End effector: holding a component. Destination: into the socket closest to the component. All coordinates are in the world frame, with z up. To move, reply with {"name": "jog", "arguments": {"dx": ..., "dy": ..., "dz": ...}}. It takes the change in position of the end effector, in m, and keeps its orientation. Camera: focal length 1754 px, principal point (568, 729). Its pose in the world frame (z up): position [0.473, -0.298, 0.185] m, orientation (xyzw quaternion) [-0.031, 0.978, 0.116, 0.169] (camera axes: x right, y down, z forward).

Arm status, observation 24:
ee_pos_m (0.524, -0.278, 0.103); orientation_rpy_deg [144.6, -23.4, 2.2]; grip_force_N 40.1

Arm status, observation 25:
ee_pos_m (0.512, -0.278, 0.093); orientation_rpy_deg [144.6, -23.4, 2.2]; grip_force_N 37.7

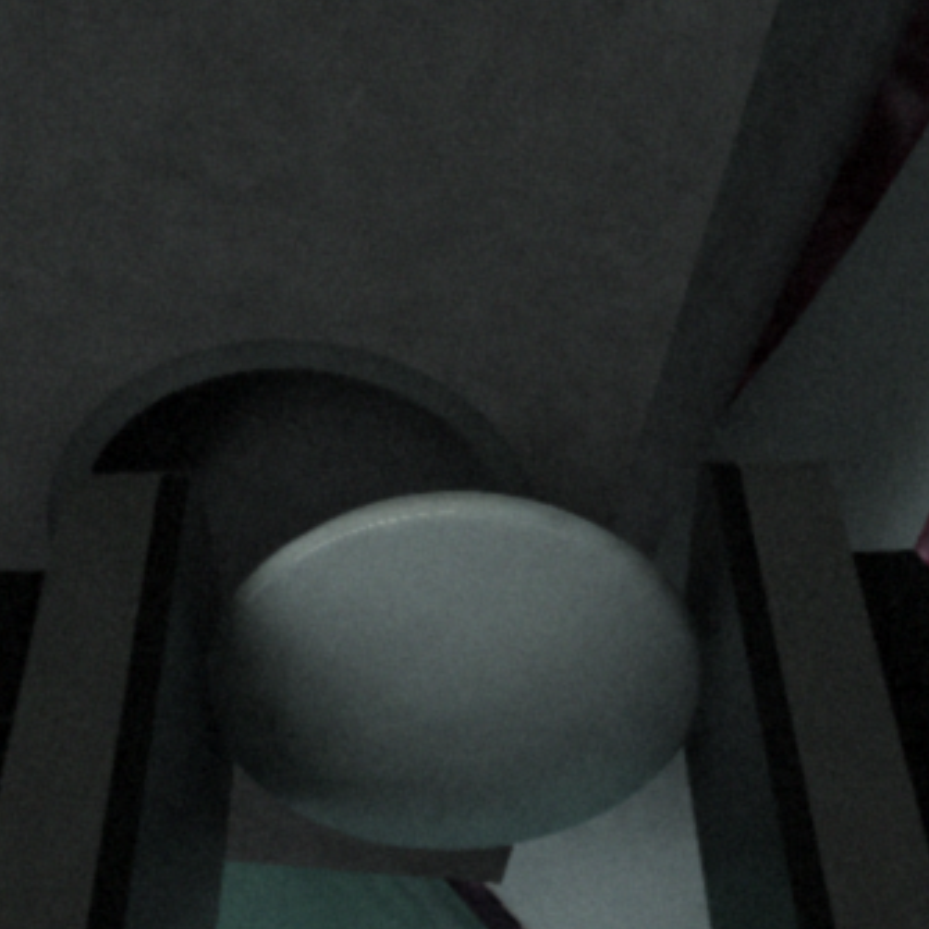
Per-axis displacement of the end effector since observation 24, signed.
(-0.012, 0.000, -0.010)
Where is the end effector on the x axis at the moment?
0.512 m
